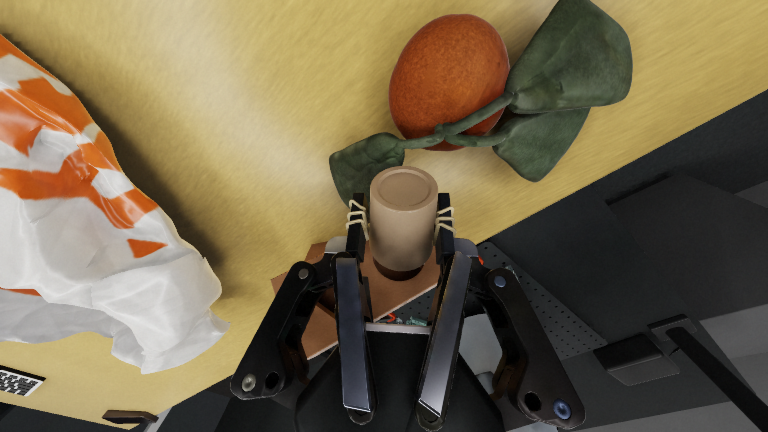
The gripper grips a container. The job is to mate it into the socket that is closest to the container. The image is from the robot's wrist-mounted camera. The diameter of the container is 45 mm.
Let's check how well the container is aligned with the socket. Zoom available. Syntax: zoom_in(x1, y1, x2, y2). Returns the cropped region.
zoom_in(270, 130, 440, 300)
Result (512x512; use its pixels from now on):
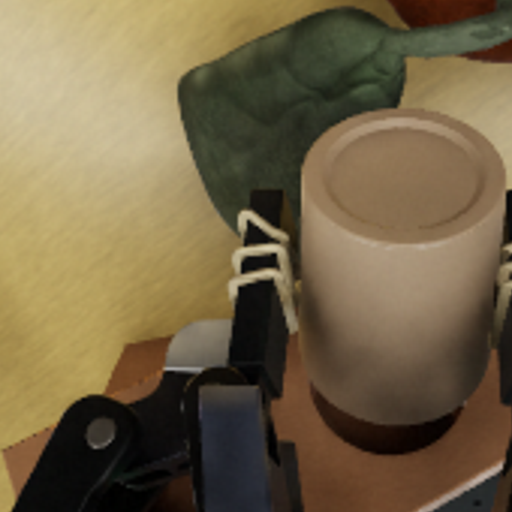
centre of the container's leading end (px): (394, 338)
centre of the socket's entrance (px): (388, 373)
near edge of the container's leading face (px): (381, 425)
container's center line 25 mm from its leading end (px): (397, 272)
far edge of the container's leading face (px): (404, 265)
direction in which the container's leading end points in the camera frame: [0.03, 0.64, 0.76]
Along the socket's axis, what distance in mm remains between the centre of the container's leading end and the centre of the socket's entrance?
Unclear from this far: roughly 25 to 46 mm. A closer look would help.
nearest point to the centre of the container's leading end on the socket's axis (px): (394, 330)
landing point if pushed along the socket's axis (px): (388, 379)
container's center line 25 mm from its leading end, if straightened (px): (399, 298)
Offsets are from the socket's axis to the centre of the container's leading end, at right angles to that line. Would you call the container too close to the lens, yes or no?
Yes
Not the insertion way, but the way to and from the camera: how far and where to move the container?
1.9 mm farther from the camera
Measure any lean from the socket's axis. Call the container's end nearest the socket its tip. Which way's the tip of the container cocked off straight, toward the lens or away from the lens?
Toward
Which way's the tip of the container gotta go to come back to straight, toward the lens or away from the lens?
Away
